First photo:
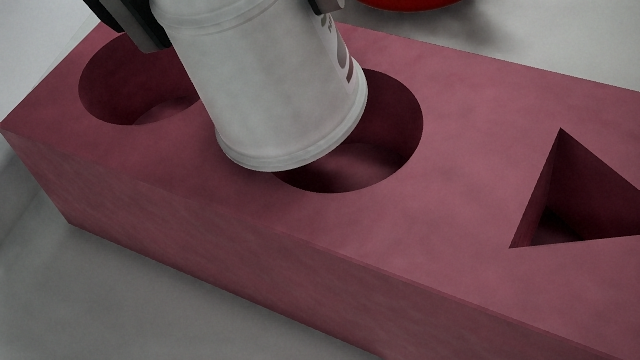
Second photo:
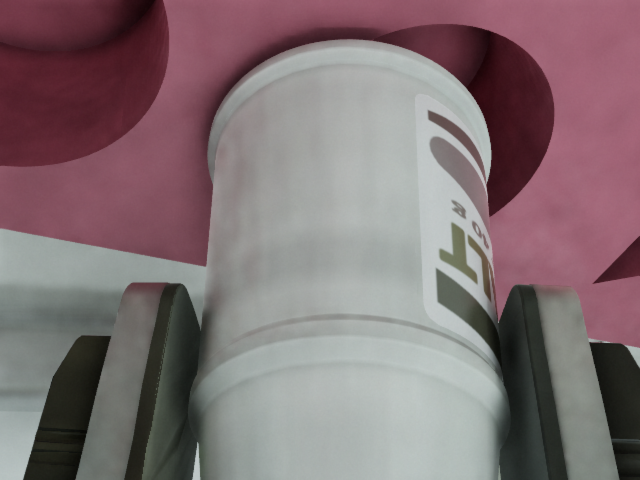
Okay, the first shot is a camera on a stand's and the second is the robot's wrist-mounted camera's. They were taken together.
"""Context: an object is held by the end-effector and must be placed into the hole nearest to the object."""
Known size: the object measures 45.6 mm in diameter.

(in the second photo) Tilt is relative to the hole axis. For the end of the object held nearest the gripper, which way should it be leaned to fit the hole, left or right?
right
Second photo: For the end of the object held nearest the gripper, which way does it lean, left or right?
left
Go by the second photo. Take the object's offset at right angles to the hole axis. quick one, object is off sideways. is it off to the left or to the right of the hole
to the left
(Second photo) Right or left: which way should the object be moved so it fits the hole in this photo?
right
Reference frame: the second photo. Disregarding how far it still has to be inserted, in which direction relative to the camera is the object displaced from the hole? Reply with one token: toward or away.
toward
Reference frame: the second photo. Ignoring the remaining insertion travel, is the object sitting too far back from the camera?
No.
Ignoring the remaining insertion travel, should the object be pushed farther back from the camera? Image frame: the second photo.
Yes.
